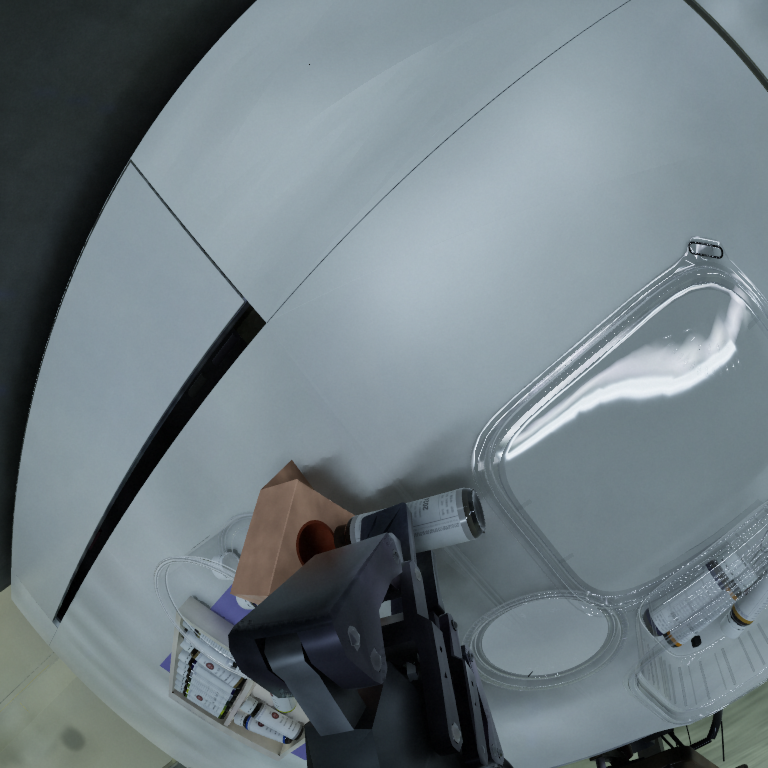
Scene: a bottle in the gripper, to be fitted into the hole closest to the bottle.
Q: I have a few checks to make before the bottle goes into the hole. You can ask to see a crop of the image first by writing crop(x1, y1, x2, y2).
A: crop(230, 360, 530, 660)
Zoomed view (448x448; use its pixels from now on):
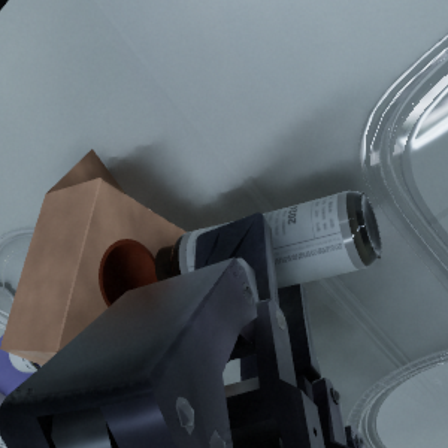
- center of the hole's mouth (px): (131, 280)
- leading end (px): (169, 272)
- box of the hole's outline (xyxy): [102, 243, 158, 318]
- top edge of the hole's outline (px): (126, 243)
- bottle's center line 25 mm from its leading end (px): (236, 258)
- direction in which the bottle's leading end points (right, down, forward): [-0.89, 0.34, 0.31]
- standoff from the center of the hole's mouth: 0.0050 m
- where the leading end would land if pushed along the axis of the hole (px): (159, 273)
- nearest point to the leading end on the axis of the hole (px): (142, 279)
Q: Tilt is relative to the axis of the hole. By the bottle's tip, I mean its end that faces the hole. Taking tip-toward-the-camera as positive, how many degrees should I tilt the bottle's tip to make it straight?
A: -12.6 degrees
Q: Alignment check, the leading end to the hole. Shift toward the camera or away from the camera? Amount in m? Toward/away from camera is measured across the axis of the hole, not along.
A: 0.0134 m toward
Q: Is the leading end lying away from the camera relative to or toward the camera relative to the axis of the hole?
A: away
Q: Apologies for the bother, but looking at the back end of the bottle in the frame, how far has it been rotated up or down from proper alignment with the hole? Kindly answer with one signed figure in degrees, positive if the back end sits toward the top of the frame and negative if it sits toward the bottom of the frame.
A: +2.3°
